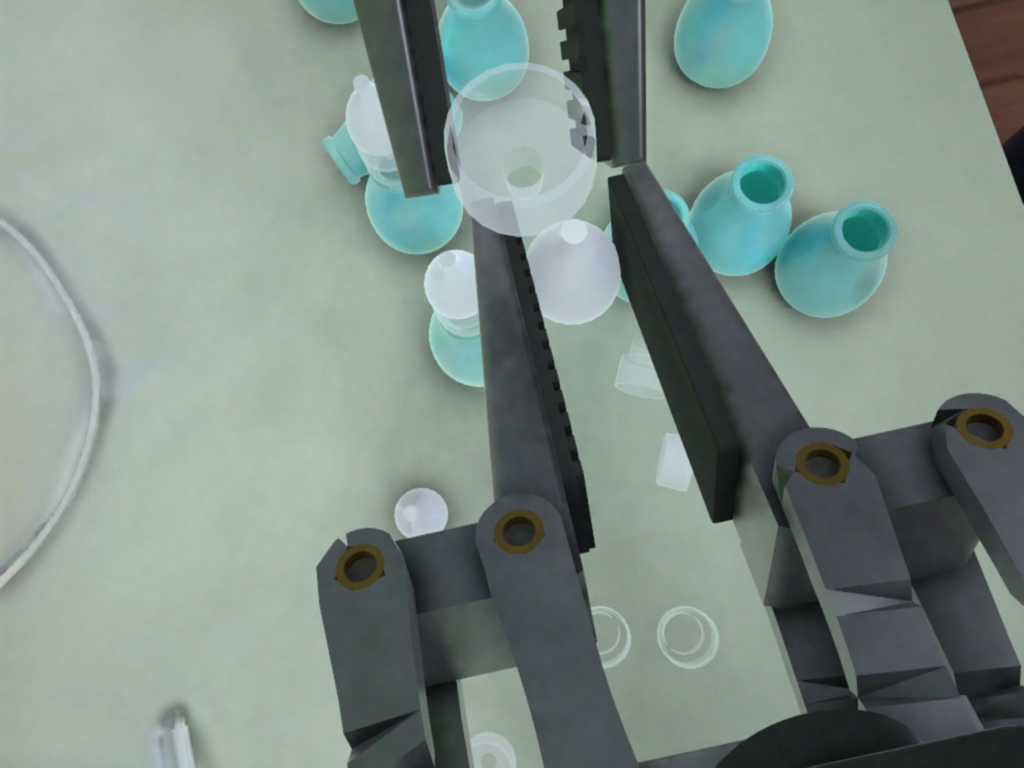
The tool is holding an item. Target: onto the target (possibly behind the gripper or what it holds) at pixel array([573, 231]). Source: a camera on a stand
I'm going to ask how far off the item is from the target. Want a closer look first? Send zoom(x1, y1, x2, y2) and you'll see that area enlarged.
zoom(400, 50, 630, 280)
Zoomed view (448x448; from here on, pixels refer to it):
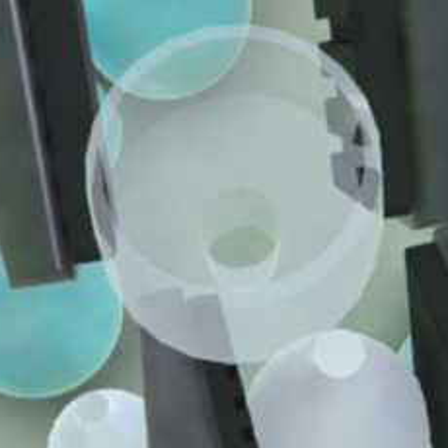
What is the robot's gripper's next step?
Tilt the item's tail end 3.6° away from the camera, pivoting on its leading end. Shift the item 8 mm right. Then guide it straight on.
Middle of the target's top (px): [338, 353]
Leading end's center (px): [243, 259]
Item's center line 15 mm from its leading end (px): [233, 175]
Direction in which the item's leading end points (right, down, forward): [0.06, 0.12, 0.99]
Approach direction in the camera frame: [0.06, 0.18, 0.98]
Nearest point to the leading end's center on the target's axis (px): [343, 249]
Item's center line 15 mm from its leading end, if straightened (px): [233, 161]
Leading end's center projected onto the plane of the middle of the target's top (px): [253, 360]
